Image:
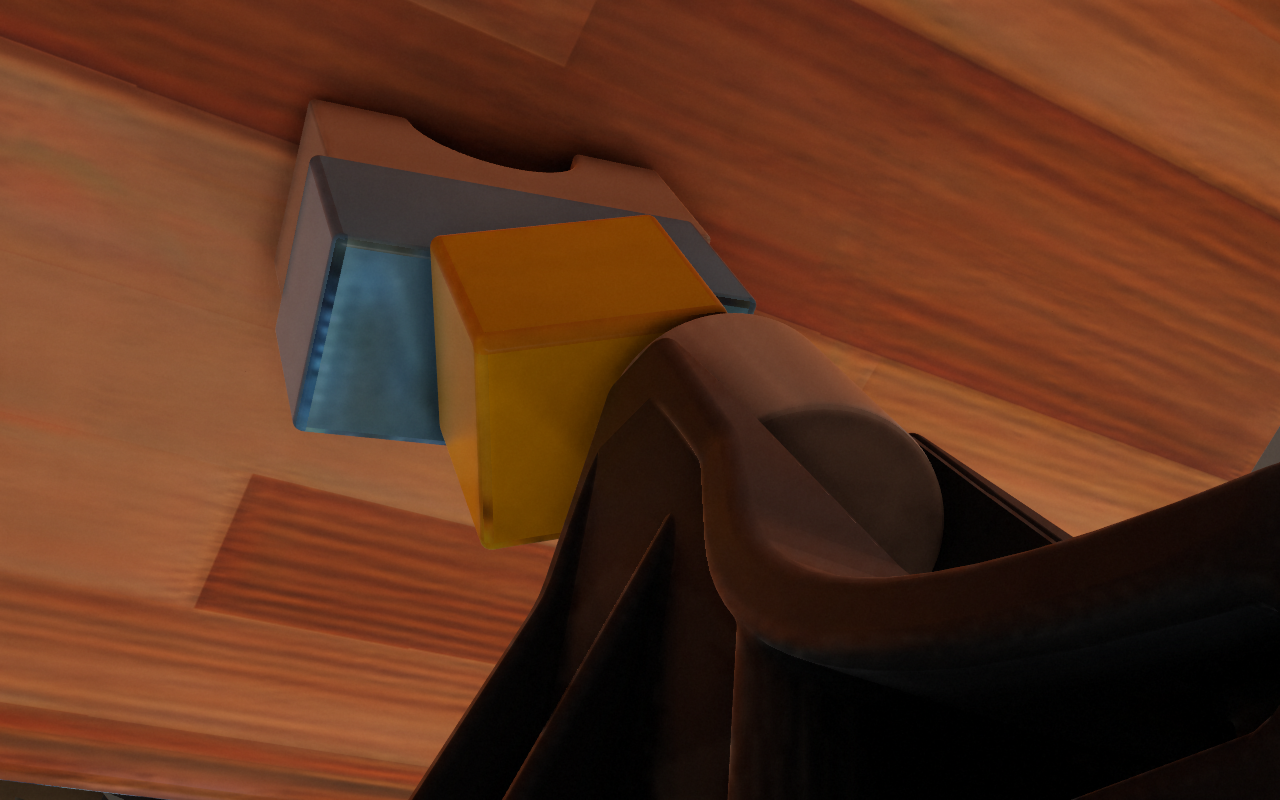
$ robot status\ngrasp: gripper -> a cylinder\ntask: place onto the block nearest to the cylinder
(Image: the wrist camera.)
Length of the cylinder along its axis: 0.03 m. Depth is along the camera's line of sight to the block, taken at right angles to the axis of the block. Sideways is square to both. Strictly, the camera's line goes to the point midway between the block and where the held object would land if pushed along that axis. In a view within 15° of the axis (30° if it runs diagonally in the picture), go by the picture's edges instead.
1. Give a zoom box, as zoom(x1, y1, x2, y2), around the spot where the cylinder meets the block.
zoom(250, 0, 1030, 780)
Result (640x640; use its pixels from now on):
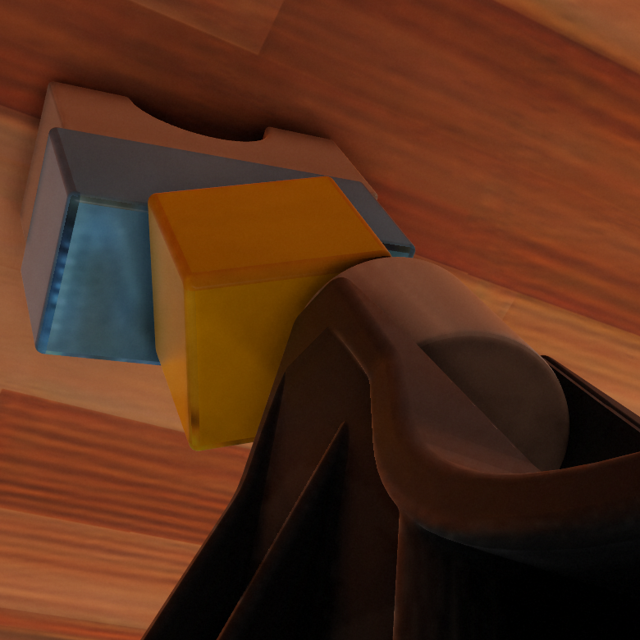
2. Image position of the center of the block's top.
[291, 358]
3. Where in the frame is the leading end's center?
[386, 353]
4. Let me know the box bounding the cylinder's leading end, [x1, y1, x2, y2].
[286, 254, 484, 445]
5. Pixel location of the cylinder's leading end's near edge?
[339, 270]
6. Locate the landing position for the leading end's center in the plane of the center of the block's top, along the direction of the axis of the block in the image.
[376, 337]
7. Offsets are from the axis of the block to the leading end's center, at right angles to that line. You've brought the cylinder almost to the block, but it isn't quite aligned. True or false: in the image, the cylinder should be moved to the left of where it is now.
True
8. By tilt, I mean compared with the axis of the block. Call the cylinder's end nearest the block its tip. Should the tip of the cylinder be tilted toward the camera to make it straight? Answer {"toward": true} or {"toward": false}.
{"toward": true}
